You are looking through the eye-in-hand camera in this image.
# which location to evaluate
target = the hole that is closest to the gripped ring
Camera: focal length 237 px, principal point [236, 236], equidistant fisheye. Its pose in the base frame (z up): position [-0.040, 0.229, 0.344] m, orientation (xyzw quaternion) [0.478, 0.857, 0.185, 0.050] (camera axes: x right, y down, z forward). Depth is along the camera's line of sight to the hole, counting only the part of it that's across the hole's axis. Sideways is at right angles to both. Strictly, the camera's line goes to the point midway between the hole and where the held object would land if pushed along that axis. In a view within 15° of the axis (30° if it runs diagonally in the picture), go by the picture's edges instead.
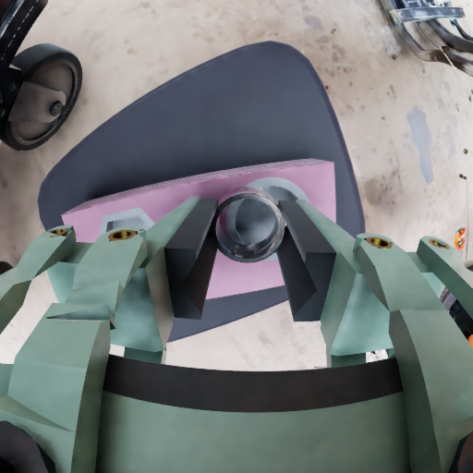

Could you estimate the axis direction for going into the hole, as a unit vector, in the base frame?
[0.00, 0.00, -1.00]
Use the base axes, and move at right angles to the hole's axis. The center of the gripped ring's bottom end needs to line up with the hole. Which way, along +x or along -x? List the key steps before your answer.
Move right ≈ 8.6 mm, along [-0.90, 0.43, 0.00]
Move to the far side ≈ 8.3 mm, along [0.43, 0.90, 0.00]
x: 8.6 × -0.9 + 8.3 × 0.43 = -4.2 mm
Answer: -x
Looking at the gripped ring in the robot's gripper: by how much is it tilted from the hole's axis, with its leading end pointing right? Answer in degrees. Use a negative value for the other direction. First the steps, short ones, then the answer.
Leading end at [247, 218]
10 mm back along its center line: [247, 226]
If it were straight, that would be at [250, 226]
The difference has a component of 2.8 px left
At about 2.45 px/mm, that's 2.8 / 2.45 = 1.1 mm
Its rear end leans asin(1.1 / 10) = 6° that way, so its leading end points right
Answer: 6
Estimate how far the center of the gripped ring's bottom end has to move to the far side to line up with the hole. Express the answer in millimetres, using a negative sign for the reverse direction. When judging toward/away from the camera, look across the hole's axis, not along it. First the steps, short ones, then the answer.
Leading end at [247, 218], hole at [270, 221]
Gap along the axis ≈ 3.8 mm
Pushed straight in, it lands at [246, 216]
Its miss has a component of 16.7 px to the near side
Scale that way ≈ 2.01 px/mm
Offset = 16.7 / 2.01 = 8.3 mm
Answer: 8.3
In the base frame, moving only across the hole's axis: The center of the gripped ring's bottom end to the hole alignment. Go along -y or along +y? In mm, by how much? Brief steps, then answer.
Move right ≈ 8.6 mm, along [-0.90, 0.43, 0.00]
Move to the far side ≈ 8.3 mm, along [0.43, 0.90, 0.00]
y: 8.6 × 0.43 + 8.3 × 0.9 = 11.2 mm
Answer: +y, 11.2 mm
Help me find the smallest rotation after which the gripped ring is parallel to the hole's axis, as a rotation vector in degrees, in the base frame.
[-6, -4, 0]
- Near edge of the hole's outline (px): [253, 191]
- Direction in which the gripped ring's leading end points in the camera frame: [0.04, -0.37, 0.93]
